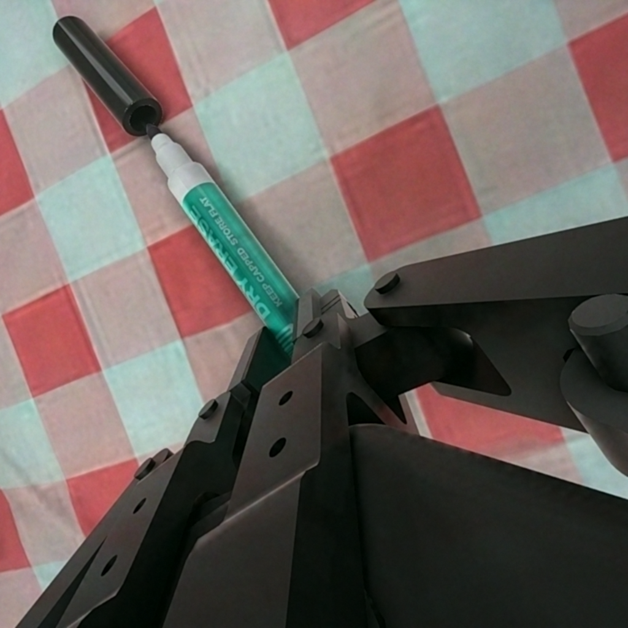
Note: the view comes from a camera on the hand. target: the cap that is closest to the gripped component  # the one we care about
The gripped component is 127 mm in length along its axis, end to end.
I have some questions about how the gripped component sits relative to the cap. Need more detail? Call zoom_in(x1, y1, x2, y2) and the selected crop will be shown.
zoom_in(80, 80, 200, 200)
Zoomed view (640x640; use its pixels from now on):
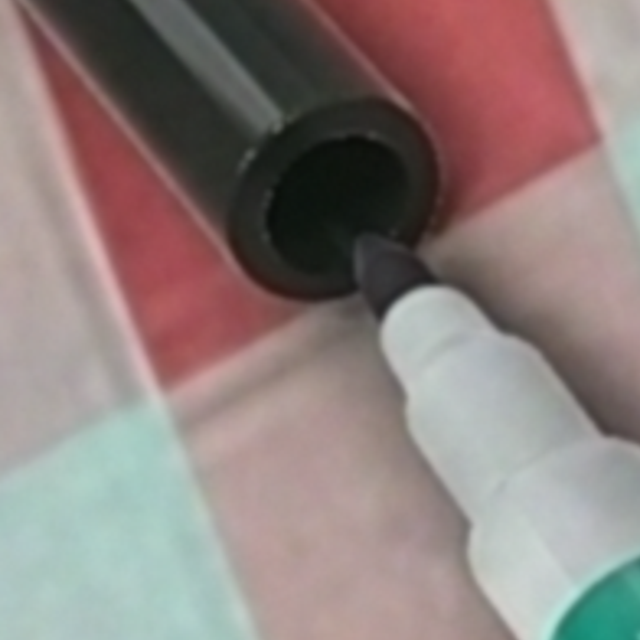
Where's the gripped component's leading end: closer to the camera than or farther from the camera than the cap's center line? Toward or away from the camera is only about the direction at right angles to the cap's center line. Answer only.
farther
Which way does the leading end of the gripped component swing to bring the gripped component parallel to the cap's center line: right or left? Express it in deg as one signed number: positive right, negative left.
-4
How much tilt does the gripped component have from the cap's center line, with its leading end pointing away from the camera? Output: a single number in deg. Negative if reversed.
4
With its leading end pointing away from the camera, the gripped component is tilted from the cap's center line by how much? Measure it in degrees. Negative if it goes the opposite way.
4
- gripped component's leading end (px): (364, 241)
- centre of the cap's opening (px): (340, 207)
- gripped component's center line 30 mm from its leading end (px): (594, 559)
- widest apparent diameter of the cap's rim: 157 px
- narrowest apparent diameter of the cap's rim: 123 px
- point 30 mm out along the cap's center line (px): (610, 522)
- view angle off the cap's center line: 50°
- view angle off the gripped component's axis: 47°
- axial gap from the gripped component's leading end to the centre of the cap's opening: 1.7 mm
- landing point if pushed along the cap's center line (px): (350, 224)
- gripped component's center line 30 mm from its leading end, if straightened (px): (632, 552)
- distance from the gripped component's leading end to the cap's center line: 1.8 mm
